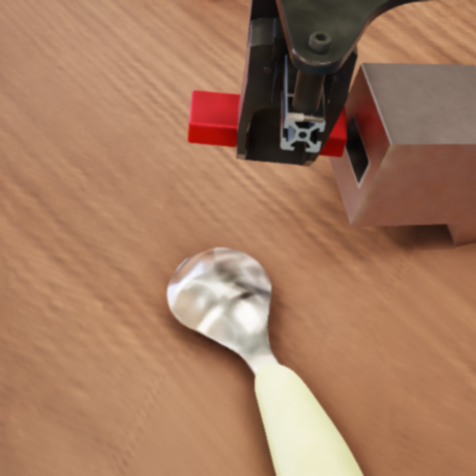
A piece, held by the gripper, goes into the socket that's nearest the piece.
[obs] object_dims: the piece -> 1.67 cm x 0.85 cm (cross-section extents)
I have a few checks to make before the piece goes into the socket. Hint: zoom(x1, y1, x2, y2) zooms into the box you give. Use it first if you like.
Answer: zoom(140, 0, 430, 290)
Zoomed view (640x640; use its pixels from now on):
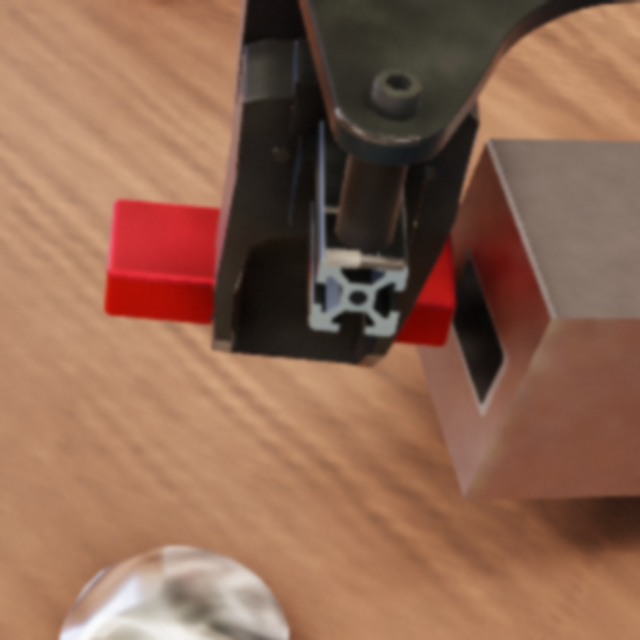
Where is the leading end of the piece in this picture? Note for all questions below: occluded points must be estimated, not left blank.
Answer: [449, 288]
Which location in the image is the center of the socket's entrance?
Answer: [475, 331]
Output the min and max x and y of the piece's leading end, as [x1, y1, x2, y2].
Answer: [441, 227, 457, 350]
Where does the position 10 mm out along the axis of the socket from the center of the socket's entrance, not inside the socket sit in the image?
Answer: [409, 331]
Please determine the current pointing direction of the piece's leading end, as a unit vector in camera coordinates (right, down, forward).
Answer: [0.99, 0.09, 0.05]
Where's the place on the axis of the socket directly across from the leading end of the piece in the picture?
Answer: [457, 331]
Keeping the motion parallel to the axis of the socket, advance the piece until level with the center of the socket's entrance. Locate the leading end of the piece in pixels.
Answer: [466, 288]
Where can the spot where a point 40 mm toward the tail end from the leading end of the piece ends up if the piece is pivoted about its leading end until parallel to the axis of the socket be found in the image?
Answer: [178, 288]
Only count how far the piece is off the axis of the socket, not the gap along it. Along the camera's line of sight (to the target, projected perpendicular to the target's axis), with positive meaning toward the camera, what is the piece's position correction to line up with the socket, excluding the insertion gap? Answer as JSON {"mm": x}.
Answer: {"mm": 3.3}
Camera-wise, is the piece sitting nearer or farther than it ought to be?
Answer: farther
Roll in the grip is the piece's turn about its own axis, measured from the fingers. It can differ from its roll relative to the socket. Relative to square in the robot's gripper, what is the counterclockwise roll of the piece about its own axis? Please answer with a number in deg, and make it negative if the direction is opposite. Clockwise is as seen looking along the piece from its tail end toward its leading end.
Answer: -2
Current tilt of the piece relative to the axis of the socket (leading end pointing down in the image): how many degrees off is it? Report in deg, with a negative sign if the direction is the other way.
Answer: 6
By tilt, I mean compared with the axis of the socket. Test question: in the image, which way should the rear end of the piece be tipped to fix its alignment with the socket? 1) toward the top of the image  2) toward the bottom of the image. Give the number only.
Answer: 2
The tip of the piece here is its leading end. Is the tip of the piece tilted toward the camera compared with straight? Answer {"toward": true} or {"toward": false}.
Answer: {"toward": true}
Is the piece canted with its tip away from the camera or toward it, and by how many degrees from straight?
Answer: Tip toward the camera, 13°
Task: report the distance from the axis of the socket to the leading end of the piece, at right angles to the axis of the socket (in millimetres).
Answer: 6.9 mm
